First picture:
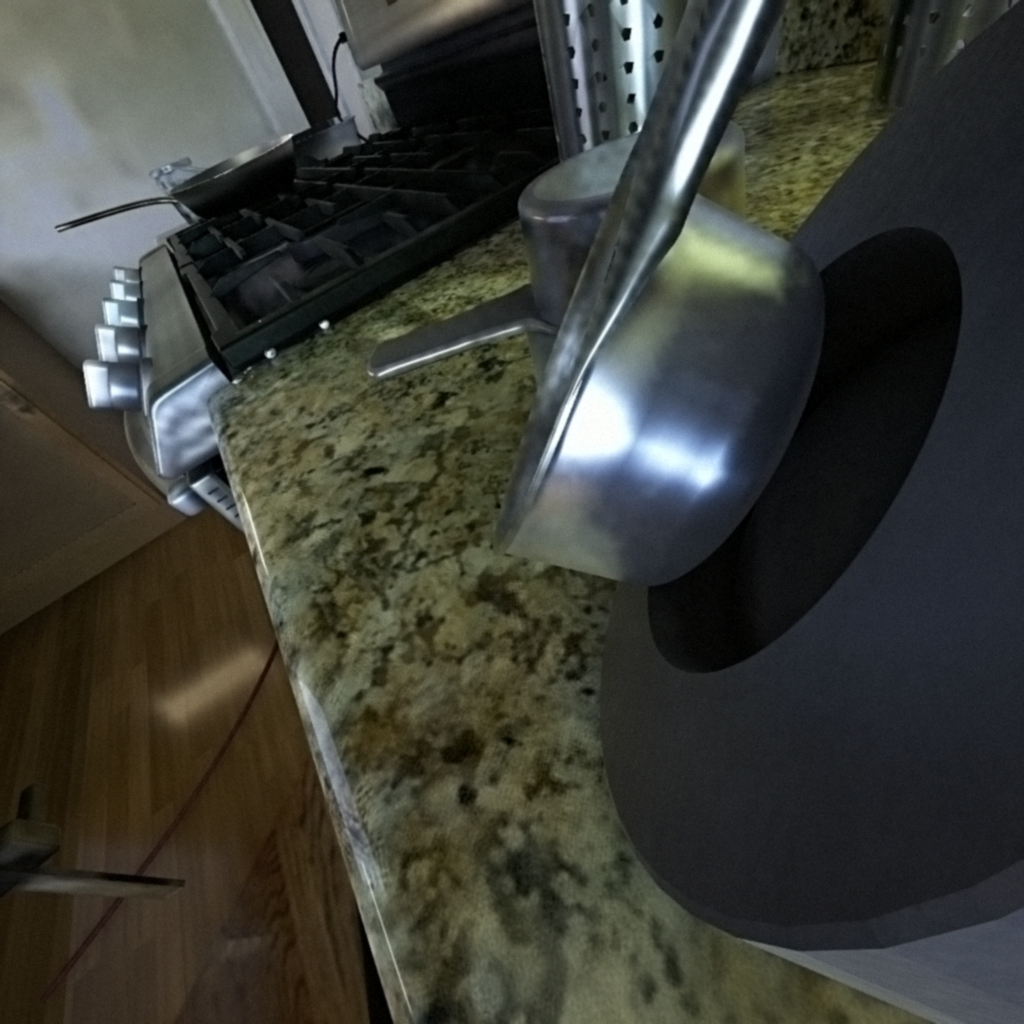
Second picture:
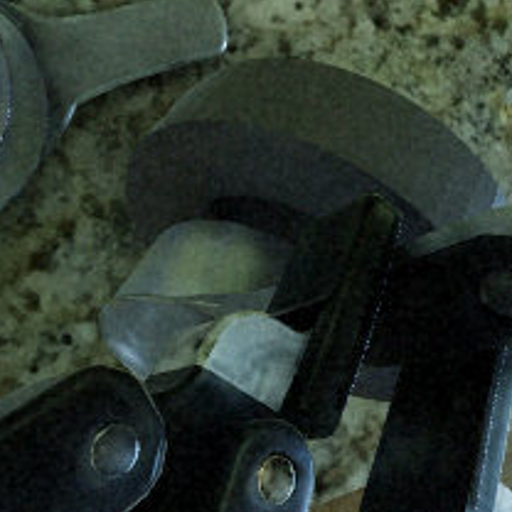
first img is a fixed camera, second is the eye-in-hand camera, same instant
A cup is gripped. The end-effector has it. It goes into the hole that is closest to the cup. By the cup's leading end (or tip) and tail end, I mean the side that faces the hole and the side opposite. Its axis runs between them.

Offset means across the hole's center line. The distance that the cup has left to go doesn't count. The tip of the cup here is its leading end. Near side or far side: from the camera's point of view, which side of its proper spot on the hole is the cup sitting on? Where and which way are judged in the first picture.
Far side
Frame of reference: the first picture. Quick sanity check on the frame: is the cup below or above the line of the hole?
Above
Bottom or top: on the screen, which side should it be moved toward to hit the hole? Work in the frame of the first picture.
bottom
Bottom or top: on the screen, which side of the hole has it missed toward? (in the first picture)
top
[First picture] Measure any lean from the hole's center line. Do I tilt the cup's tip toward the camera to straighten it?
Yes.
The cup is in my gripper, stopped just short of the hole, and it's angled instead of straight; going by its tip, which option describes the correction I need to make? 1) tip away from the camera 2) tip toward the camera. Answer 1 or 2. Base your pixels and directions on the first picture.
2
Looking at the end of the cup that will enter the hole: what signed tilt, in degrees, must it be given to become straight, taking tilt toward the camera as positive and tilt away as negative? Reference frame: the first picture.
7°
